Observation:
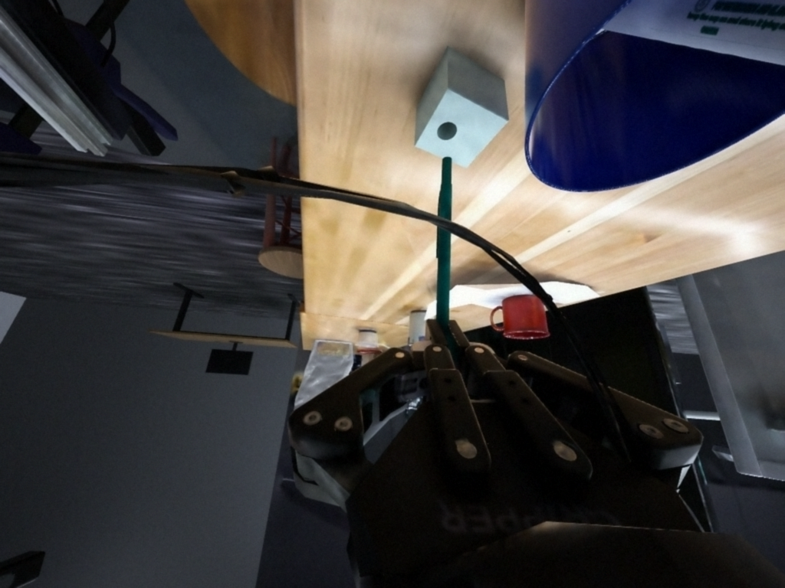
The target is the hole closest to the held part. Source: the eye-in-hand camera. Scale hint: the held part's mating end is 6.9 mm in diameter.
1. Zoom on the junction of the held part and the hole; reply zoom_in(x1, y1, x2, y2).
zoom_in(370, 80, 510, 220)
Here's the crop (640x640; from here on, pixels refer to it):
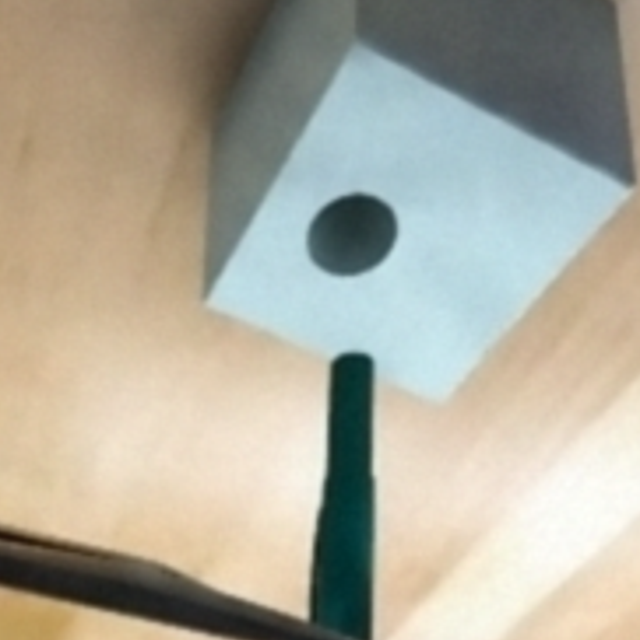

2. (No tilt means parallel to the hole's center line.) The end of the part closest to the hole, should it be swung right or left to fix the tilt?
It should be swung left.

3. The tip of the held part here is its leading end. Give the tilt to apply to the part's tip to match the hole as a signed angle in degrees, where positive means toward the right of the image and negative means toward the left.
-2°

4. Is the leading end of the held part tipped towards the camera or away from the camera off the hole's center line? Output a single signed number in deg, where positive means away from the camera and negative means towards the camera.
-20

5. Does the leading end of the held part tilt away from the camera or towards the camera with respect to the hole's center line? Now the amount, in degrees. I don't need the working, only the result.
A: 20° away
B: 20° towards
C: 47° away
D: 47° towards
B

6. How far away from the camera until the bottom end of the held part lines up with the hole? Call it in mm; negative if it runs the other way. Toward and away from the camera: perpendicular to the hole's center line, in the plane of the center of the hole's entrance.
-2

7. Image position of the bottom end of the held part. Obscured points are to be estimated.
[352, 360]

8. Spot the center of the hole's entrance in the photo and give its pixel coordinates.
[351, 236]

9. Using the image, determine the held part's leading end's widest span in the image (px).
46

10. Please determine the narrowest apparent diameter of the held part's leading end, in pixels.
22

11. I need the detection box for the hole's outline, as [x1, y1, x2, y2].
[306, 193, 397, 276]

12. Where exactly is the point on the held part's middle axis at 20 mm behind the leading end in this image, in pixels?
[347, 510]

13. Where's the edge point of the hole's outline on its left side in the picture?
[306, 242]

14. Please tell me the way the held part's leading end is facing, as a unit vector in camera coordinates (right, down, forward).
[0.02, -1.00, -0.03]

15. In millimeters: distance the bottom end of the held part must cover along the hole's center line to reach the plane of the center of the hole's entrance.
20 mm

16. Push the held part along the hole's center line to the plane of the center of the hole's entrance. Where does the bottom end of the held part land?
[351, 247]

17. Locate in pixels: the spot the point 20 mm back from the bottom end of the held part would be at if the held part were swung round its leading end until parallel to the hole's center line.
[352, 480]

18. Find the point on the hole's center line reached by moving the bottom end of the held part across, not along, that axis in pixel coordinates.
[352, 350]

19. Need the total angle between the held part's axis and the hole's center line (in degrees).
21
